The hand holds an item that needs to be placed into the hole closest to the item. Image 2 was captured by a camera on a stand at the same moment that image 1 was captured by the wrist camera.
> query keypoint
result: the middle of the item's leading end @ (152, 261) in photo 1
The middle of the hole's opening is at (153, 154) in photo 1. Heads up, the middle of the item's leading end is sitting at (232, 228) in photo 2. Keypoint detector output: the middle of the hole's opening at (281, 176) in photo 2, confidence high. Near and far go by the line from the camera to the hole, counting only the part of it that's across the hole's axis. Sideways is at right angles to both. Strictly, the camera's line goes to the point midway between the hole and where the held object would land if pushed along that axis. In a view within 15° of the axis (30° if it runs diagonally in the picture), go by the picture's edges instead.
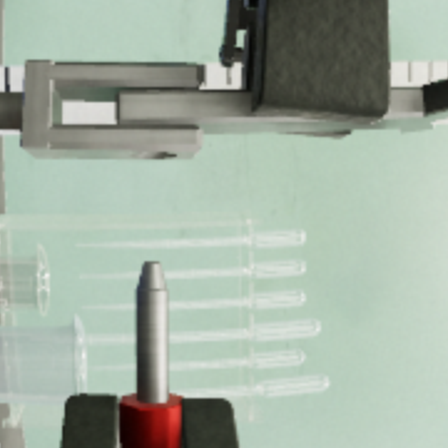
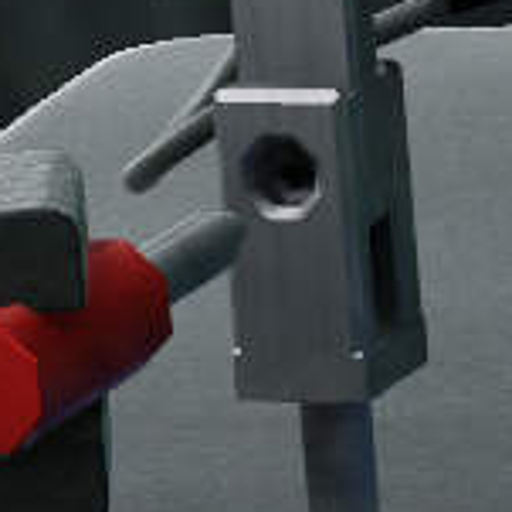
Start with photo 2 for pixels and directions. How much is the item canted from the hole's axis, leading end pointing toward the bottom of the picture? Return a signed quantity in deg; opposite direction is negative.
-1
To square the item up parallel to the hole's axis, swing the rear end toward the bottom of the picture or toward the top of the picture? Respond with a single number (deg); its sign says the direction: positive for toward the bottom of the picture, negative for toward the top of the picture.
-1
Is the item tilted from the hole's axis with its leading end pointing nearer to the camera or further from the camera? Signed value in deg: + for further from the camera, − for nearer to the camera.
1
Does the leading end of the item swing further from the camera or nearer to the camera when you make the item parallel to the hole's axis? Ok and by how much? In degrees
Nearer, 1°
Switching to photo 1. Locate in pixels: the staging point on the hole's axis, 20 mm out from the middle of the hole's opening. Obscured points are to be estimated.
(153, 289)
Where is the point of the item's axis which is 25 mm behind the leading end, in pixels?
(152, 419)
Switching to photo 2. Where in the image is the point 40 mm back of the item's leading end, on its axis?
(1, 373)
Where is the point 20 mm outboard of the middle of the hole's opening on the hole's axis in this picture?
(172, 238)
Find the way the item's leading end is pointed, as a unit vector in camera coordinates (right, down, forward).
[0.44, -0.31, 0.84]
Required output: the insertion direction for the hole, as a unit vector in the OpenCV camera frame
[0.46, -0.30, 0.83]
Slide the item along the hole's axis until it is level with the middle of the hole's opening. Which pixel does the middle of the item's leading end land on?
(317, 179)
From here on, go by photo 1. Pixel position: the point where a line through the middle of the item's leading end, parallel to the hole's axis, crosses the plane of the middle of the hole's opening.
(151, 157)
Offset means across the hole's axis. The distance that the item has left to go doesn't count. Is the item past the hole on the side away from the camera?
Yes
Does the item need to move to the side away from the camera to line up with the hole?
No
